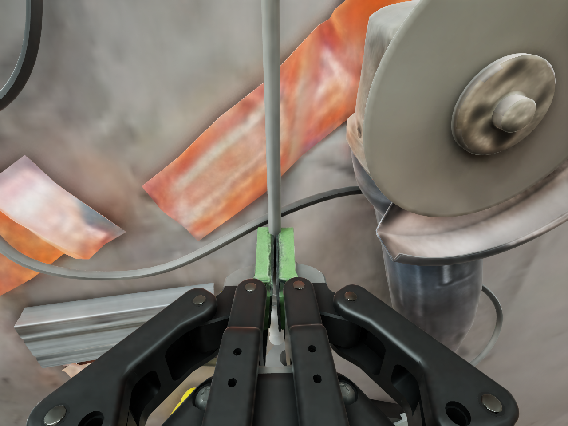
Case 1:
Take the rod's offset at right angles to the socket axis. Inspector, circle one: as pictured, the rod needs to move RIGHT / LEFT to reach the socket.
Right

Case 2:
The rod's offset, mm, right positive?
-8.5 mm

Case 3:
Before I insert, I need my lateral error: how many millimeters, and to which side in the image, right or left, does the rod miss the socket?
8.5 mm, left

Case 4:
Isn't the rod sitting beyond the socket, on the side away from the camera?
Yes
